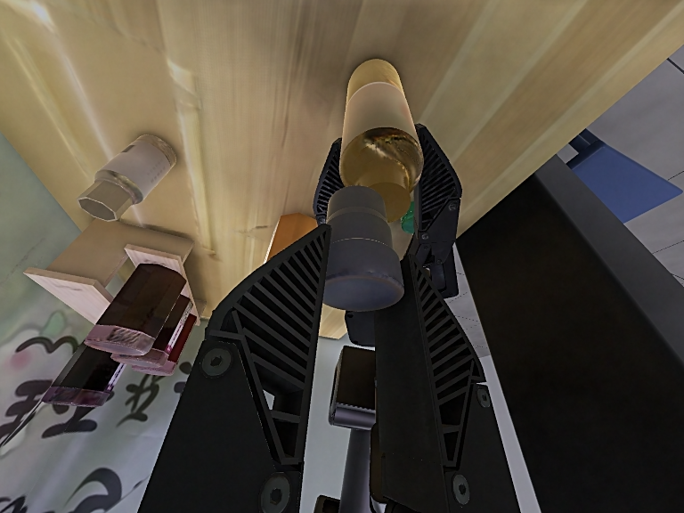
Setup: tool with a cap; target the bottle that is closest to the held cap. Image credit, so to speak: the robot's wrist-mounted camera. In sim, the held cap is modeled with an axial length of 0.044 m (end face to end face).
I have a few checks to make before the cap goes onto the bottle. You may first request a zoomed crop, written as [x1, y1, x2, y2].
[280, 150, 460, 330]
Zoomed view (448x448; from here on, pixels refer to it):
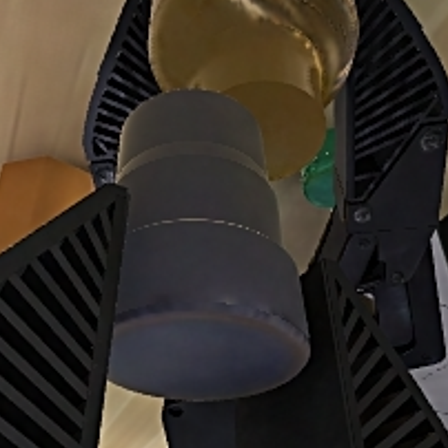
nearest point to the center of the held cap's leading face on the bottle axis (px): (259,145)
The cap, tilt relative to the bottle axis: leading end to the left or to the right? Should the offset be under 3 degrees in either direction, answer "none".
none
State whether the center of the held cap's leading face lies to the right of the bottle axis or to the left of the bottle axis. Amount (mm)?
left, 12.7 mm
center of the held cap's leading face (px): (190,144)
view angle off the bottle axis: 40 degrees
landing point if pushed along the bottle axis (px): (191,135)
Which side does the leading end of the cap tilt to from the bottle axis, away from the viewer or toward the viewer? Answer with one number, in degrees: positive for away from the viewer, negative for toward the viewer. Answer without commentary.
-4
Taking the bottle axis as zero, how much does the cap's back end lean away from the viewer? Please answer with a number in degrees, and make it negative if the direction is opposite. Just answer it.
4
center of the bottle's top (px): (258,136)
